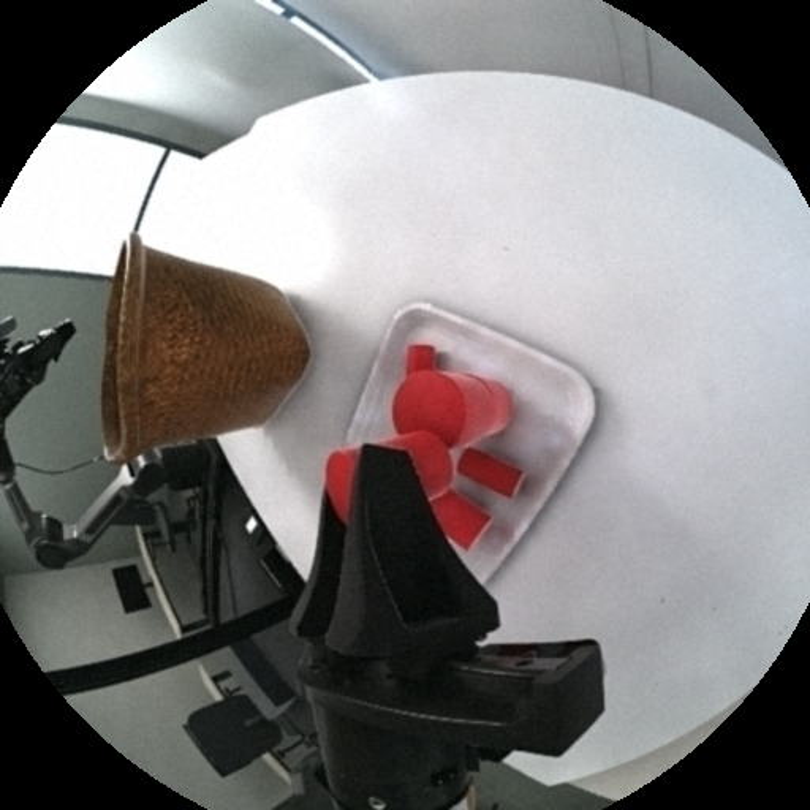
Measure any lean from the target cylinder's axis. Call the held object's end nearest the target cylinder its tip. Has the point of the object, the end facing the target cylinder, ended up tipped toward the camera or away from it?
Toward the camera

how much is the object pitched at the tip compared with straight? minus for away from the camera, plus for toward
+15°

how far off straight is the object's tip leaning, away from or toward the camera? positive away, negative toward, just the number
-15°

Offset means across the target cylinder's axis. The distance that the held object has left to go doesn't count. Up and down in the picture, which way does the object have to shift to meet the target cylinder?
Up

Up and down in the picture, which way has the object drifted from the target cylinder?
Down

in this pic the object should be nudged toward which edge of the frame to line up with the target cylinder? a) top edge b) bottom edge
a

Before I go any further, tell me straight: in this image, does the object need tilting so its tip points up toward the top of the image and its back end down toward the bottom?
No

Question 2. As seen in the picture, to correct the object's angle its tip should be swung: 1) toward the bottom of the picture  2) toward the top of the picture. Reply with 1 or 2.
1
